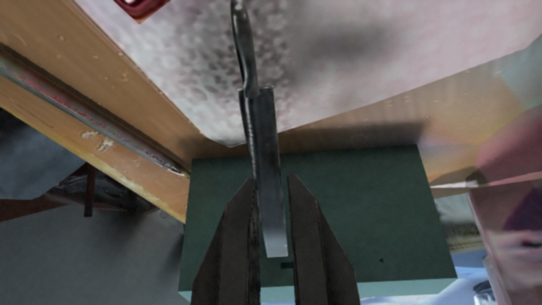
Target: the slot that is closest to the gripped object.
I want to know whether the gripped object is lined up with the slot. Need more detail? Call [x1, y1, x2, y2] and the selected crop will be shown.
[230, 200, 330, 300]
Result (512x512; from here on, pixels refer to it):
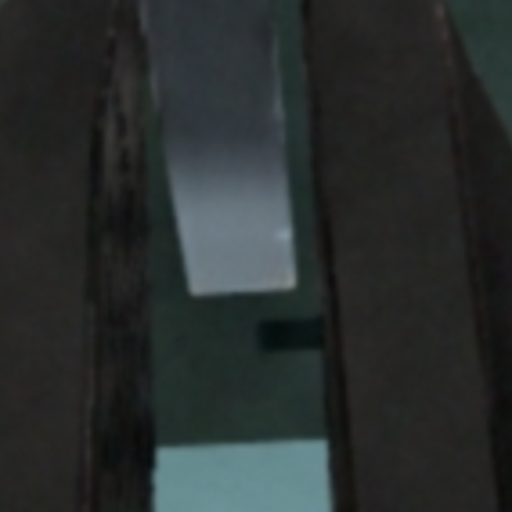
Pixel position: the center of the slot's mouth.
(311, 333)
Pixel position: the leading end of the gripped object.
(243, 284)
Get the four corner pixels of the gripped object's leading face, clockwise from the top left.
(189, 277), (296, 271), (297, 291), (190, 297)
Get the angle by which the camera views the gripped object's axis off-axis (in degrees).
27°
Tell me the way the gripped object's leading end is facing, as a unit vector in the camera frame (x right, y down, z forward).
[0.08, 0.67, 0.74]
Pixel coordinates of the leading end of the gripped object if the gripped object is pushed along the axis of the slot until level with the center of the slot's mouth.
(249, 320)
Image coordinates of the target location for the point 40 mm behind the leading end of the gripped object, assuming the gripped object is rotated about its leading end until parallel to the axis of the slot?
(211, 106)
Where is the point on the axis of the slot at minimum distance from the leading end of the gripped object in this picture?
(308, 297)
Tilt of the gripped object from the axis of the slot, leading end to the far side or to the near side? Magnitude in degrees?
near side, 8°
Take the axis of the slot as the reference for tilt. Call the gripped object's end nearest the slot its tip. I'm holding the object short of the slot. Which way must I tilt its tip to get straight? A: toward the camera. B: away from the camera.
B
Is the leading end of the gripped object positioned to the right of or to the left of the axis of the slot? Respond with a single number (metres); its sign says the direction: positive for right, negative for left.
-0.0056
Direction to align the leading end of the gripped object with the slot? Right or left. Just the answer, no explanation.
right
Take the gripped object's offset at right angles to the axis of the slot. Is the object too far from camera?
Yes
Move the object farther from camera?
No
